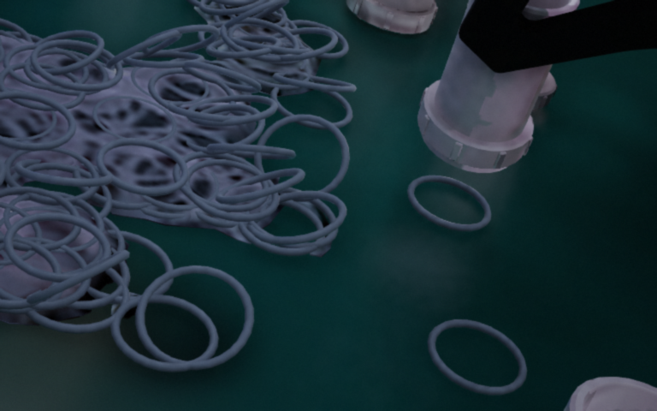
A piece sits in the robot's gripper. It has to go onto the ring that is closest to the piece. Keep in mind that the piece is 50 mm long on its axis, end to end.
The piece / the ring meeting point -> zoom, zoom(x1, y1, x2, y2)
zoom(270, 0, 570, 300)
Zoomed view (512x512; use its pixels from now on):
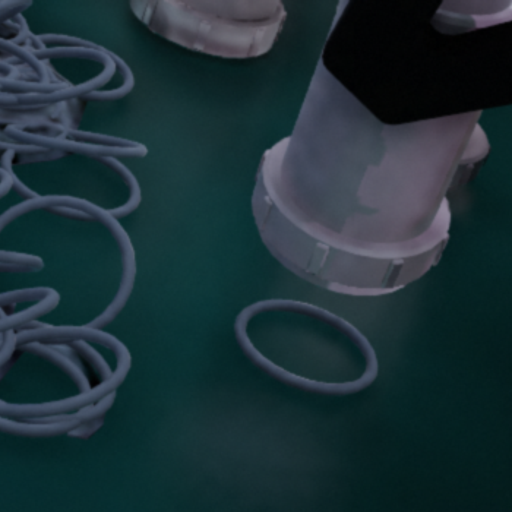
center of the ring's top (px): x=308, y=342
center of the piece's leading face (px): x=337, y=239
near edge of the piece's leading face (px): x=317, y=289
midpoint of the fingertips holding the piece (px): x=367, y=41
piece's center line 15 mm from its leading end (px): x=367, y=165
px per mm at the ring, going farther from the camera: 3.2
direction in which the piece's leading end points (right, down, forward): [-0.22, 0.70, 0.67]
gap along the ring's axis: 19 mm
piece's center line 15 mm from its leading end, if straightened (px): x=370, y=158
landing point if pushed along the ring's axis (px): x=298, y=337
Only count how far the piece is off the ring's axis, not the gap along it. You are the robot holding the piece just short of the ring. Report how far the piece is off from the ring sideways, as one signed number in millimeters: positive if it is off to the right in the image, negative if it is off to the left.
-2 mm
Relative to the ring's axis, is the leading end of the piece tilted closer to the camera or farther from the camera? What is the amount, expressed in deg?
9.2° farther
